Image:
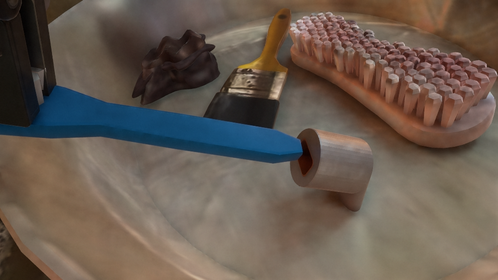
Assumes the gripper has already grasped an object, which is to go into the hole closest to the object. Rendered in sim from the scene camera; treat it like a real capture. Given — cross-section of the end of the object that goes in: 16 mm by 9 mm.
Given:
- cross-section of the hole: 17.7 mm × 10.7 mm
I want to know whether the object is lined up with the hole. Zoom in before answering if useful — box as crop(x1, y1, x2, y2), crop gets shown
crop(170, 80, 350, 260)
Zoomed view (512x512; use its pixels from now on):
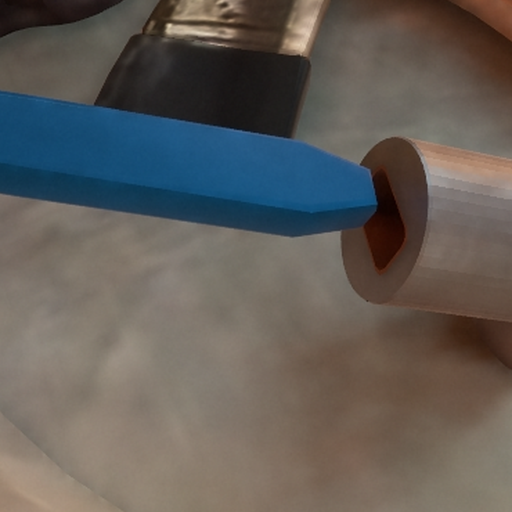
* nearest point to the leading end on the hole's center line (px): (357, 214)
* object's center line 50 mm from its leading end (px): (79, 154)
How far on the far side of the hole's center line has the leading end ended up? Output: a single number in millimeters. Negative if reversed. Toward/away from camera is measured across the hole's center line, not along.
-1.9
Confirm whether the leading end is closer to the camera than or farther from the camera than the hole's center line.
closer
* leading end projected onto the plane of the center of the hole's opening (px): (388, 203)
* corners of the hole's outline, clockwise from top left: (382, 163), (408, 237), (378, 276), (356, 201)
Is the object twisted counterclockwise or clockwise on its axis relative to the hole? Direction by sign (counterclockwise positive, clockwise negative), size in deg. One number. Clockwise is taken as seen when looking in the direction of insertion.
-8
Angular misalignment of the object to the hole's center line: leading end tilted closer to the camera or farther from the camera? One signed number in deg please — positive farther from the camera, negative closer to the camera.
-1
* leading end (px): (365, 199)
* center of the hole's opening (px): (380, 218)
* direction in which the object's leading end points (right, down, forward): [0.94, 0.15, 0.30]
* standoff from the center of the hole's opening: 4.6 mm
